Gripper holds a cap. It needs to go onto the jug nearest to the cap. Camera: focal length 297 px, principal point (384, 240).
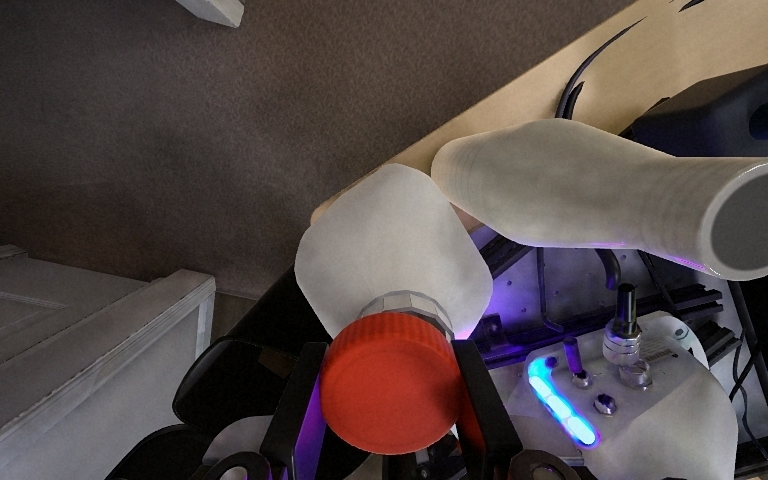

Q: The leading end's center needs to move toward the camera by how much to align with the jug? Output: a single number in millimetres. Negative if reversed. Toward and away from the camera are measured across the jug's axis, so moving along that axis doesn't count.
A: 0

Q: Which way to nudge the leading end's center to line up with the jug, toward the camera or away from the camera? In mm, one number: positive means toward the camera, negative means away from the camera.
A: 0

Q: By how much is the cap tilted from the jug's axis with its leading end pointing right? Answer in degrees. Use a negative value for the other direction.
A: 1

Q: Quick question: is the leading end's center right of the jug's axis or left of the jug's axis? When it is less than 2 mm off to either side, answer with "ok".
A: left

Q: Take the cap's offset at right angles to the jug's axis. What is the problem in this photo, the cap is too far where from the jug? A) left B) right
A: A

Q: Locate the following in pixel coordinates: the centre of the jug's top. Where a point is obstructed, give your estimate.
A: (405, 354)

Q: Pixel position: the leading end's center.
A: (390, 367)

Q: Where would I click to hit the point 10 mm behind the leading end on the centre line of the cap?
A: (390, 392)

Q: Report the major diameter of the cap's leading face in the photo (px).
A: 129 px

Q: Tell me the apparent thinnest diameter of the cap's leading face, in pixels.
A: 108 px

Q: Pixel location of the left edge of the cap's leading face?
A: (326, 371)

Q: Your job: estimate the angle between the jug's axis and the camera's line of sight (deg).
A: 37°

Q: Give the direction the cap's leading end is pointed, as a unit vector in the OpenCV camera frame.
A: [0.01, -0.27, 0.96]

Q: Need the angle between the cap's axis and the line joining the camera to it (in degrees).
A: 39°

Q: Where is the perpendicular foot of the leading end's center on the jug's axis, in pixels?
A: (406, 366)

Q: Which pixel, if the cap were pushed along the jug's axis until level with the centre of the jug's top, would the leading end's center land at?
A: (389, 355)

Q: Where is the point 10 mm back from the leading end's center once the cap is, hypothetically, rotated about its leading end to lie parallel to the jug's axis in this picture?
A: (391, 392)

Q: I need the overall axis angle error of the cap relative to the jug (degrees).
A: 2°
